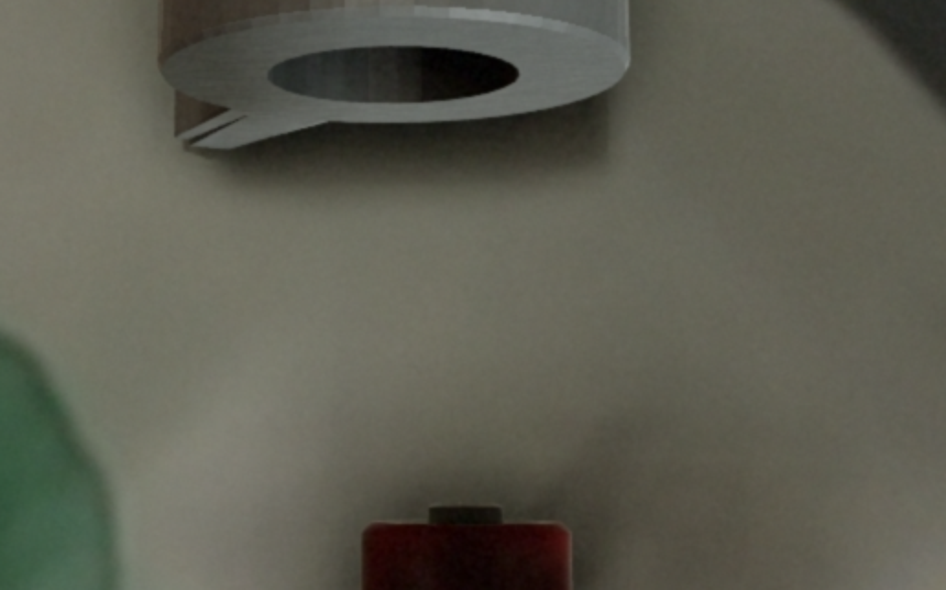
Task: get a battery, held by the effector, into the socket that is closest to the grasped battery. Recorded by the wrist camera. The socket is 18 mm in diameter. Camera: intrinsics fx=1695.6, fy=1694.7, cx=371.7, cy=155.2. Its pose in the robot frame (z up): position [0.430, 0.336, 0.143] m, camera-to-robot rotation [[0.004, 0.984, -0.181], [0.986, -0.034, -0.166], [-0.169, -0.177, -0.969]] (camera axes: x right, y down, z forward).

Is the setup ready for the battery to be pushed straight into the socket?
Not yet. Shift the battery 4.7 mm to the left and 1.7 mm further from the camera. Then guide it straight in.
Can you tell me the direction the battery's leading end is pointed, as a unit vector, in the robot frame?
[-1.00, 0.00, 0.00]
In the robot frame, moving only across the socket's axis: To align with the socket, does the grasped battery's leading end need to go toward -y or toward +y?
-y
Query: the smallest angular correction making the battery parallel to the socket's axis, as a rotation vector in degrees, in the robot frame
[0, 0, 0]
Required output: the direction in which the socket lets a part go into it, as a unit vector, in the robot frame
[-1.00, 0.00, 0.00]
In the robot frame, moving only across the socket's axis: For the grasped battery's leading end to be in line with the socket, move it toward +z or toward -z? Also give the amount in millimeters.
1.1 mm -z
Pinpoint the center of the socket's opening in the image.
[393, 76]
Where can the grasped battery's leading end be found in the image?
[465, 503]
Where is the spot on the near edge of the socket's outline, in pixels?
[390, 45]
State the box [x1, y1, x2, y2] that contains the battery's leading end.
[365, 501, 564, 505]
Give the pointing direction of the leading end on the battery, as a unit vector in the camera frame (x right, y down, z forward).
[0.00, -0.98, 0.18]
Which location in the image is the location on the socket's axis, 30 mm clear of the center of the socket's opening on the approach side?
[395, 505]
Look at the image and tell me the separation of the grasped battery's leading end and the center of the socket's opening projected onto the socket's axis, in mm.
29.9
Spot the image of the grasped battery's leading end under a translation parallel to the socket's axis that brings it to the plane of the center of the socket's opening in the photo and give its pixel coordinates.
[459, 70]
